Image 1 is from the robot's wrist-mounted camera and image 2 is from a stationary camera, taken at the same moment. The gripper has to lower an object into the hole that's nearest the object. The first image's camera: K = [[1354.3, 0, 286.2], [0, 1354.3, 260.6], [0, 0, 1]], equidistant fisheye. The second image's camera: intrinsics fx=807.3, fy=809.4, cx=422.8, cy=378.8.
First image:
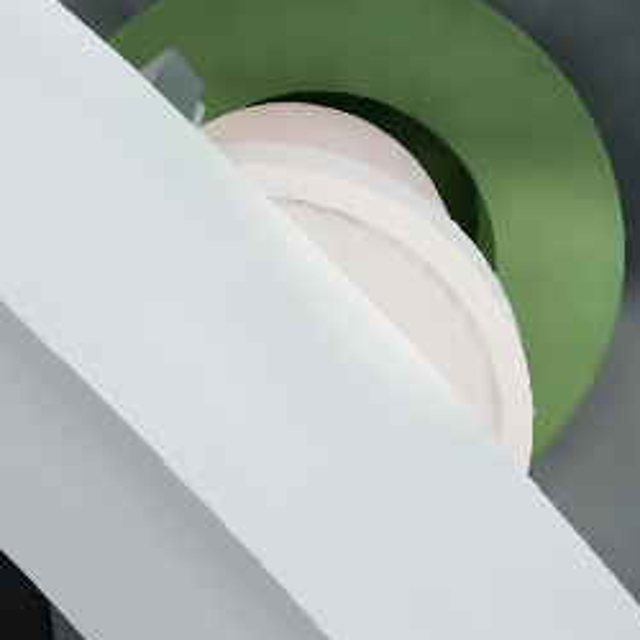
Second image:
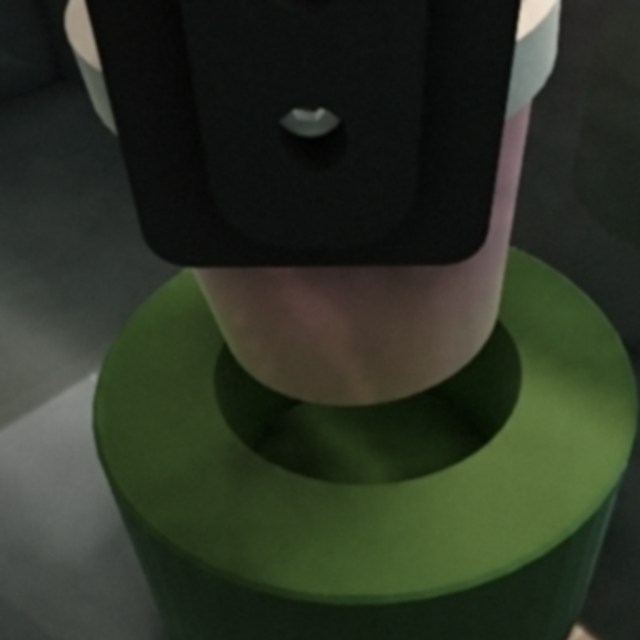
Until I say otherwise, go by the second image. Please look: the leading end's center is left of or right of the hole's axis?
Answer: Left
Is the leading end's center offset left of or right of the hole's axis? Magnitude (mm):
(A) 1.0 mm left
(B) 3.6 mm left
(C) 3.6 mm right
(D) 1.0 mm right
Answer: A
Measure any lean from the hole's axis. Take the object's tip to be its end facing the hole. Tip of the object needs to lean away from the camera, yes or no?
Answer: No
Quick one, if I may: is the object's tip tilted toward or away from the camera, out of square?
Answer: Away
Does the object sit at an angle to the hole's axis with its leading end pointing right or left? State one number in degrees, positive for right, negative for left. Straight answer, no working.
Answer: 4
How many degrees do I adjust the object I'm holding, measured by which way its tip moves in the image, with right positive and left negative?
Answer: -4°
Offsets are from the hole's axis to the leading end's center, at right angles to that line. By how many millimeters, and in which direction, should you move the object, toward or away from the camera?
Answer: 4.7 mm toward the camera
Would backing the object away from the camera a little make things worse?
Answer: Yes
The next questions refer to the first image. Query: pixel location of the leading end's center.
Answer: (290, 262)
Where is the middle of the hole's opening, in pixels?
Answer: (319, 267)
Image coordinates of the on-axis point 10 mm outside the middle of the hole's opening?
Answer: (317, 286)
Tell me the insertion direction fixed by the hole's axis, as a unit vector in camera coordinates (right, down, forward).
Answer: [0.05, -0.25, 0.97]
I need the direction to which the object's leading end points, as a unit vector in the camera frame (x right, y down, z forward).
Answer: [0.08, -0.34, 0.94]
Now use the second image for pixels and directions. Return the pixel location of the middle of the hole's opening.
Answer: (369, 363)
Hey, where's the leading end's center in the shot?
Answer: (361, 300)
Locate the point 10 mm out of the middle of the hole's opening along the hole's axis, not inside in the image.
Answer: (368, 317)
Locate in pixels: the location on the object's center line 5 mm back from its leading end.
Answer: (357, 277)
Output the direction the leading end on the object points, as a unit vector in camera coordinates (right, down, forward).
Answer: [0.05, 0.67, 0.74]
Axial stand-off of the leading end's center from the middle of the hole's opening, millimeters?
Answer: 9.5 mm
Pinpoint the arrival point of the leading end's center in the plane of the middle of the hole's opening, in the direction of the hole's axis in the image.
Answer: (362, 344)
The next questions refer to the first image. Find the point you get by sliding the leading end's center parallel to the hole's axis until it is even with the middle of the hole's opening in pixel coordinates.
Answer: (293, 245)
